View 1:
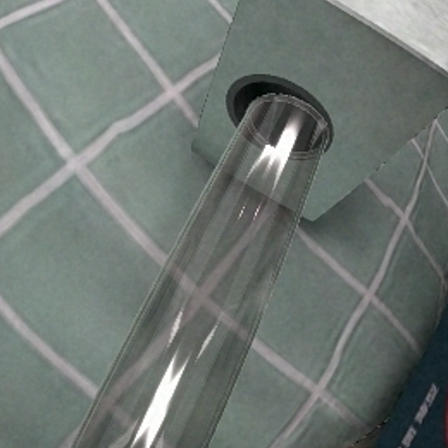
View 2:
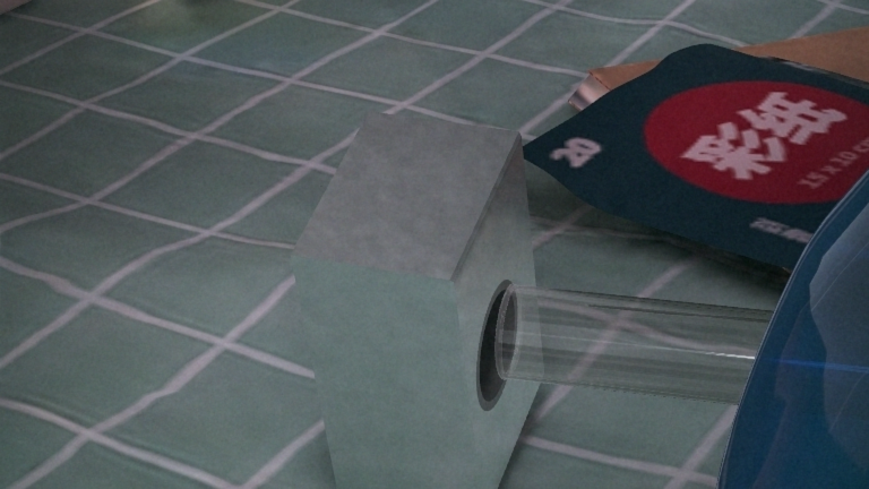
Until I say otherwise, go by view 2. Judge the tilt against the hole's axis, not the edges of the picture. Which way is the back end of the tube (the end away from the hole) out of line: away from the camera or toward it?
Away from the camera
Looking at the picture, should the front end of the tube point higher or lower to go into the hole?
higher
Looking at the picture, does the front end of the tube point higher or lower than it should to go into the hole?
lower
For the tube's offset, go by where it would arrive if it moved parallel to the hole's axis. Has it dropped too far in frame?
No
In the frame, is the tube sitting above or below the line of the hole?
Above
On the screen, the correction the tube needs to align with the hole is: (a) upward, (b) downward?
(b) downward
